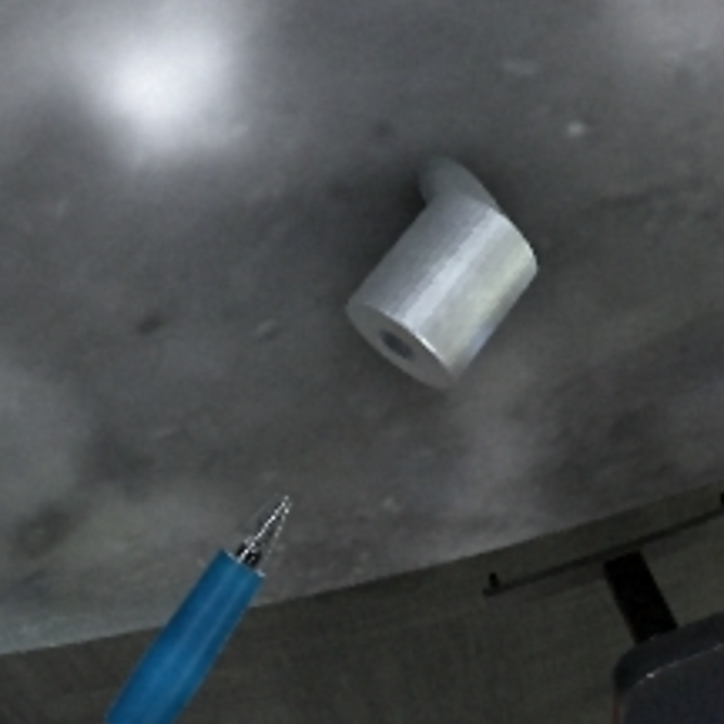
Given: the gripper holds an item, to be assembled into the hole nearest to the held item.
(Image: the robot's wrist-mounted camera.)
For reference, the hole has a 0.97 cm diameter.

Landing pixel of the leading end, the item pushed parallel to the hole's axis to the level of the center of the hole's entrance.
(402, 353)
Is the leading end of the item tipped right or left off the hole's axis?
Left
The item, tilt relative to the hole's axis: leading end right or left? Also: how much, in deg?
6° left
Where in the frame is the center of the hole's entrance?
(397, 346)
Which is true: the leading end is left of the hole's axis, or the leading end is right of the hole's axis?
Right
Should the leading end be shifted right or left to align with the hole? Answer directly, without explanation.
Left
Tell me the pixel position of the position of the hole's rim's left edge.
(377, 330)
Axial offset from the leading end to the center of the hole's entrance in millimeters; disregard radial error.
35 mm
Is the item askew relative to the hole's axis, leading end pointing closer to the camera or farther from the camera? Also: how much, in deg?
1° closer
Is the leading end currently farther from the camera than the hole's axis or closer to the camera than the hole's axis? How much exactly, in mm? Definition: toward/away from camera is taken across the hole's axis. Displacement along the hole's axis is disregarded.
Unclear from this view: probably between 6 mm closer and 5 mm farther. I'd look again from closer, or from another side.
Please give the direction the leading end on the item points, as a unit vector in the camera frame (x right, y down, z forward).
[0.55, -0.83, 0.15]
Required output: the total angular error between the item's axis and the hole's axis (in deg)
6
